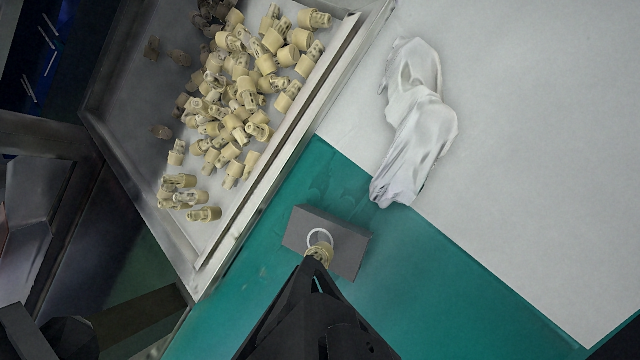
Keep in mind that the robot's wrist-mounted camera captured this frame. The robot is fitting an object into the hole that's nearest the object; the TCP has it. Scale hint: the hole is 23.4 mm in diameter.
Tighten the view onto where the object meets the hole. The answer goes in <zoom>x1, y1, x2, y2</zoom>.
<zoom>270, 190, 370, 290</zoom>
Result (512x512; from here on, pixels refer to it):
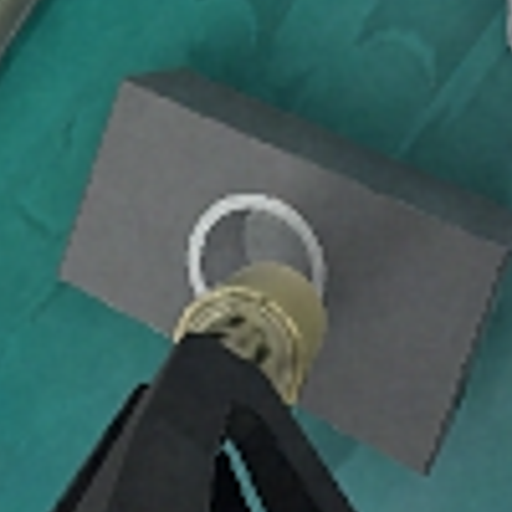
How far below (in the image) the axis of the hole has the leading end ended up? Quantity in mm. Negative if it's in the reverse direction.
5.3
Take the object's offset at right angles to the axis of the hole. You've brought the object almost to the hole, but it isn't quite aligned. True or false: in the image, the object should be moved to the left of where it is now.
True
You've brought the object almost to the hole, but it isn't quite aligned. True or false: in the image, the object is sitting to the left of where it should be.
False
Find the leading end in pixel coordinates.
(272, 316)
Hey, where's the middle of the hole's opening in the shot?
(254, 267)
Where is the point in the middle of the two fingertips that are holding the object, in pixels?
(197, 380)
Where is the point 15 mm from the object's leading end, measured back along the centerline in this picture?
(246, 347)
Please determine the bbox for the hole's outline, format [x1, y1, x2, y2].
[199, 207, 312, 327]
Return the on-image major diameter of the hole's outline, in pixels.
124 px
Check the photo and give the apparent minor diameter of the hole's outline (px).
108 px
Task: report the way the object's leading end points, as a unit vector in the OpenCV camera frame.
[0.31, 0.00, 0.95]
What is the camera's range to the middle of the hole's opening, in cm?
20.9 cm
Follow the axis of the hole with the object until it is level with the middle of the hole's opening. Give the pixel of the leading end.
(293, 299)
